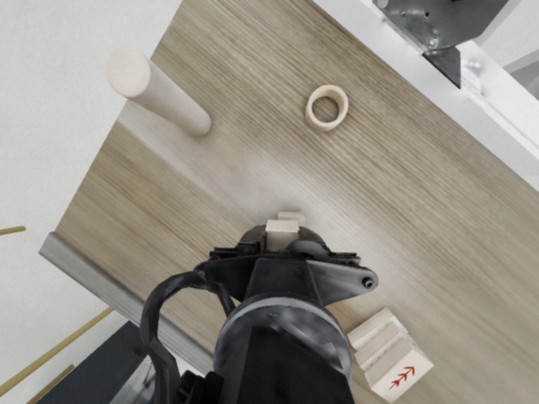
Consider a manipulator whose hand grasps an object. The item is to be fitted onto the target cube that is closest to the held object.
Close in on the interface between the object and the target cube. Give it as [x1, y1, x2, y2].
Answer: [240, 190, 340, 290]
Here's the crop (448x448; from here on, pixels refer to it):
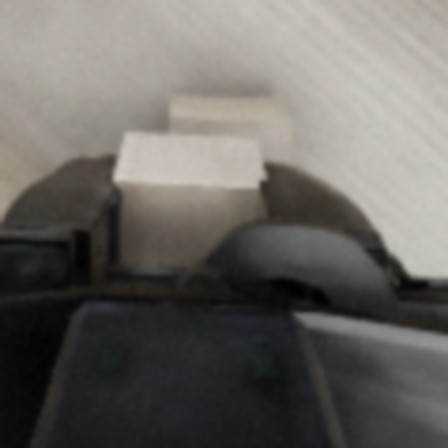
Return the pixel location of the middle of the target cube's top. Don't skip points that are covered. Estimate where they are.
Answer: (229, 180)
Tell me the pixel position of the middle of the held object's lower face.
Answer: (188, 196)
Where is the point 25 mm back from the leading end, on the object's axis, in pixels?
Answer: (187, 248)
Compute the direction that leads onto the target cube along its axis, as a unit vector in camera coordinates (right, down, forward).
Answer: [0.07, -0.12, 0.99]
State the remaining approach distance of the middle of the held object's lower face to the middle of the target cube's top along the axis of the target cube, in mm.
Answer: Hard to tell from this far: about 3 to 21 mm. A closer look would help.
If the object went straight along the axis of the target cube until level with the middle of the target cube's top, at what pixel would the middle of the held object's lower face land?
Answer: (187, 186)
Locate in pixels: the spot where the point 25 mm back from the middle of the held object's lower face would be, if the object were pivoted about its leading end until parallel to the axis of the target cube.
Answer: (189, 237)
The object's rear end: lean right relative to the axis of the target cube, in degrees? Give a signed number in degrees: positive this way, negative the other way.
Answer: -1
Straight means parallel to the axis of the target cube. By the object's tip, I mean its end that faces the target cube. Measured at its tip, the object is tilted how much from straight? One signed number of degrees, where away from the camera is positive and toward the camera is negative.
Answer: -5°
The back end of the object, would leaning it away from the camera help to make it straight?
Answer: No
